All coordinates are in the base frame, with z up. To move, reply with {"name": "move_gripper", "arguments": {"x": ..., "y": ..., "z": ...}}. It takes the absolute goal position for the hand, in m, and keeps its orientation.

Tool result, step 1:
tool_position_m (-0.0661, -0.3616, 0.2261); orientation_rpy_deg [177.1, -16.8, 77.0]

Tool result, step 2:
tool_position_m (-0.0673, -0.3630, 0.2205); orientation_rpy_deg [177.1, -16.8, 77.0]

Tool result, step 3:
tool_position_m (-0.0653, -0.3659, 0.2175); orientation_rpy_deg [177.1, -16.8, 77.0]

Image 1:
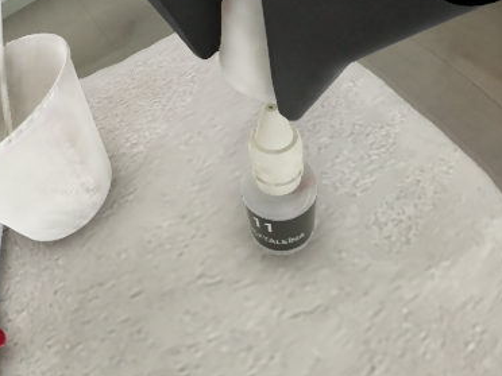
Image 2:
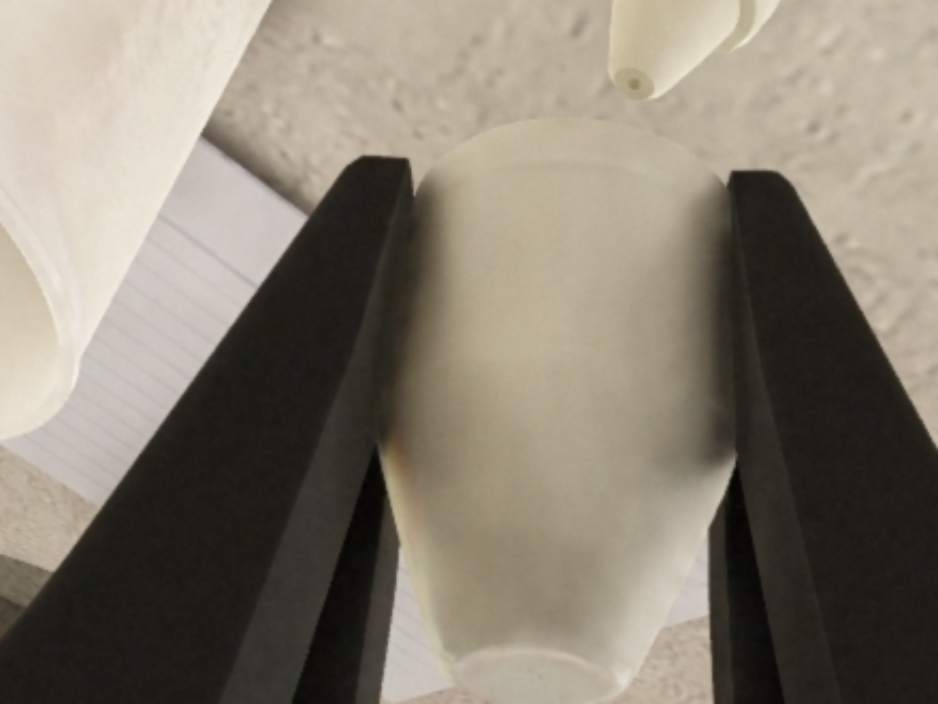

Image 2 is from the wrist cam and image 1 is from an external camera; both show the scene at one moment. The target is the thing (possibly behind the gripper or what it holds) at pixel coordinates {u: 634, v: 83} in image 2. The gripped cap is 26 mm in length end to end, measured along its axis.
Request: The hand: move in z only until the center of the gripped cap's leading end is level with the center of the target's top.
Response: {"name": "move_gripper", "arguments": {"x": -0.0653, "y": -0.3659, "z": 0.2050}}

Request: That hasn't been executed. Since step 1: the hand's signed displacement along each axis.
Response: (0.0008, -0.0043, -0.0086)

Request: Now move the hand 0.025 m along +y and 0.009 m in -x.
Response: {"name": "move_gripper", "arguments": {"x": -0.0743, "y": -0.3409, "z": 0.2175}}

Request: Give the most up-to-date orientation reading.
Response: [177.1, -16.8, 77.0]
